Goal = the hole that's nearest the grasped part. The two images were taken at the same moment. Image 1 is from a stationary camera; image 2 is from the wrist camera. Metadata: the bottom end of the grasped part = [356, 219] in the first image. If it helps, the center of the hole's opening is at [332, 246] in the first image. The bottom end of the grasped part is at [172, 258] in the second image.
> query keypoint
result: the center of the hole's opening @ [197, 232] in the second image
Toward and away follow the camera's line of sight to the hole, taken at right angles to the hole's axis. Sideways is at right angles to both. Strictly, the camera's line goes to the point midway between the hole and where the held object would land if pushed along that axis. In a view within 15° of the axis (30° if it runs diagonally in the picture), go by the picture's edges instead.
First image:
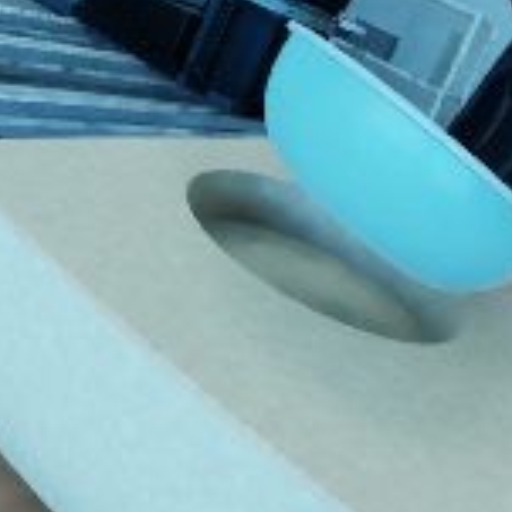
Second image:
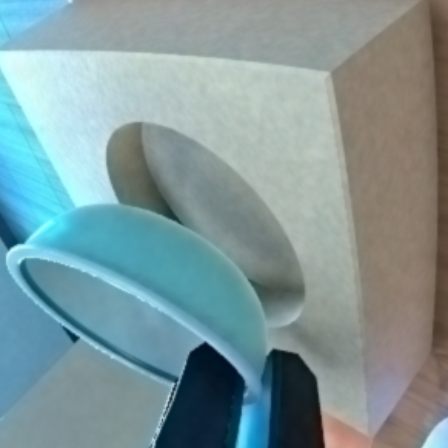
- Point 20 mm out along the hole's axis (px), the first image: [373, 165]
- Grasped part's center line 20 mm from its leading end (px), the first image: [417, 145]
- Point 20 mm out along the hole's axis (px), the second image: [144, 283]
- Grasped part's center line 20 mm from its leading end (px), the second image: [135, 323]
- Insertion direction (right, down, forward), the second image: [0.64, -0.68, 0.34]
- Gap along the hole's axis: 8.6 mm
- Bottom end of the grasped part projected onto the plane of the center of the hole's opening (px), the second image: [194, 237]
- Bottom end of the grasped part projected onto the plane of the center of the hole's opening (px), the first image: [338, 254]
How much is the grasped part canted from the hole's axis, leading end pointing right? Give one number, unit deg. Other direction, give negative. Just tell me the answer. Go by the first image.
-12
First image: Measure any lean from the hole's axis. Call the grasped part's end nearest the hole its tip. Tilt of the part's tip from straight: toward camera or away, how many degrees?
Toward, 8°
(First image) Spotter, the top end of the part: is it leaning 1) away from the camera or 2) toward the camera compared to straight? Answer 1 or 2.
1
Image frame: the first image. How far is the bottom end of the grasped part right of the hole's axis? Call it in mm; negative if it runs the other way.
2.0
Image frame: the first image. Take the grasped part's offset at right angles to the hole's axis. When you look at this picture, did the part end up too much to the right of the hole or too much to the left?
right
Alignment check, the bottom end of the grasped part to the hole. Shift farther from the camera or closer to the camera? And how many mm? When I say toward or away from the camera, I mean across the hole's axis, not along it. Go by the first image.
Farther, 2.9 mm
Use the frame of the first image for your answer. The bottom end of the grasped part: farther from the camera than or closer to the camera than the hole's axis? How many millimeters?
Closer, 2.9 mm
